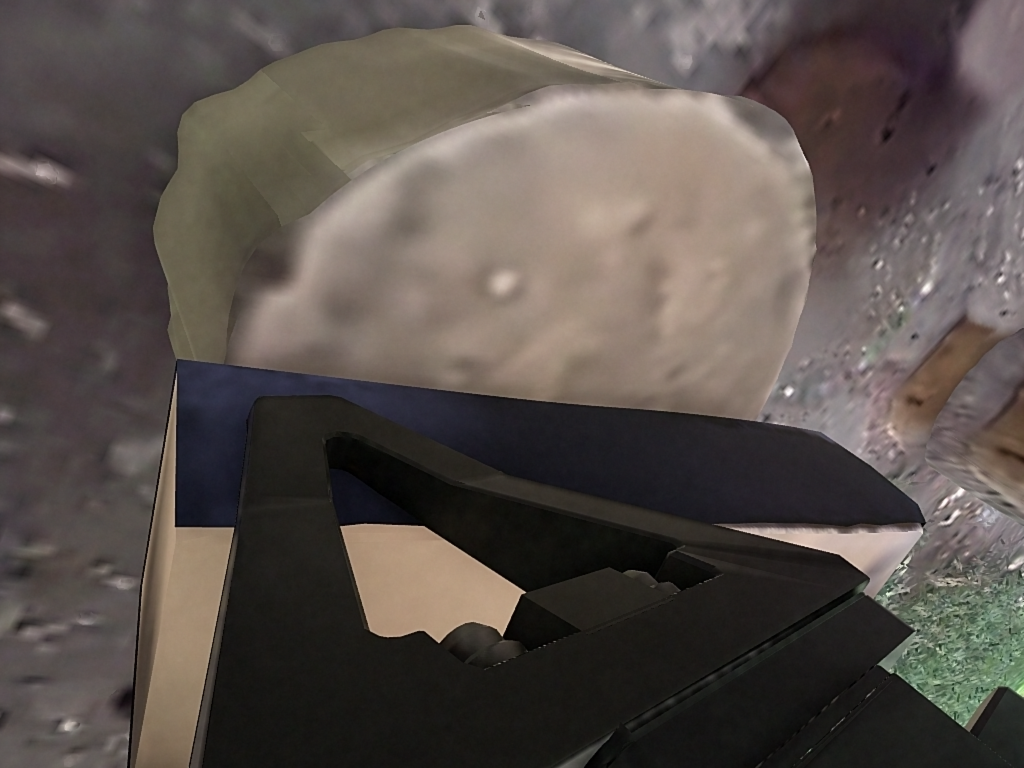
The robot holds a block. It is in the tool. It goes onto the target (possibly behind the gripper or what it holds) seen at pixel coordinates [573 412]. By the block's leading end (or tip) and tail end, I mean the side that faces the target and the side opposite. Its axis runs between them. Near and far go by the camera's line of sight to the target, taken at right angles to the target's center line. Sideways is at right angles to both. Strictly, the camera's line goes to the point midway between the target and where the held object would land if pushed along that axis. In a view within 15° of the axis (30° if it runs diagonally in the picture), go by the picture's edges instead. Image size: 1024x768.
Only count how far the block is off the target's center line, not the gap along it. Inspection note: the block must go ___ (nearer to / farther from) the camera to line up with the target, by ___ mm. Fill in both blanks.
Nearer to, 6.0 mm
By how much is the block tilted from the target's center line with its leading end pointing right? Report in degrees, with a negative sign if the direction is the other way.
1
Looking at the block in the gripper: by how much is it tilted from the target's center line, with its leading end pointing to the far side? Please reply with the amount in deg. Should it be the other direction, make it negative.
7
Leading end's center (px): (559, 487)
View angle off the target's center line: 52 degrees
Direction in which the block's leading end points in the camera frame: [-0.41, -0.48, 0.77]
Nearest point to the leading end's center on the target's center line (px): (596, 436)
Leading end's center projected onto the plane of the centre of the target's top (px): (538, 461)
